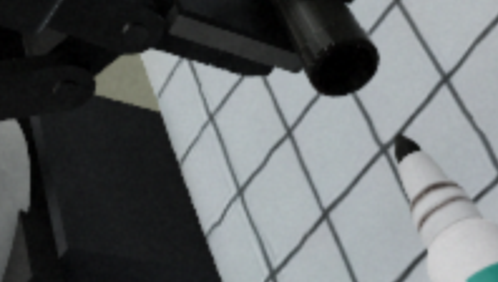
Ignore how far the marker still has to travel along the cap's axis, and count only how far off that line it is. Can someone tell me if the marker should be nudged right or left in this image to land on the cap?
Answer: It should be nudged left.
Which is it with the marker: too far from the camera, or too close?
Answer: Too far from the camera, 1.9 mm.
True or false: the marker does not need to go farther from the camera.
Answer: True
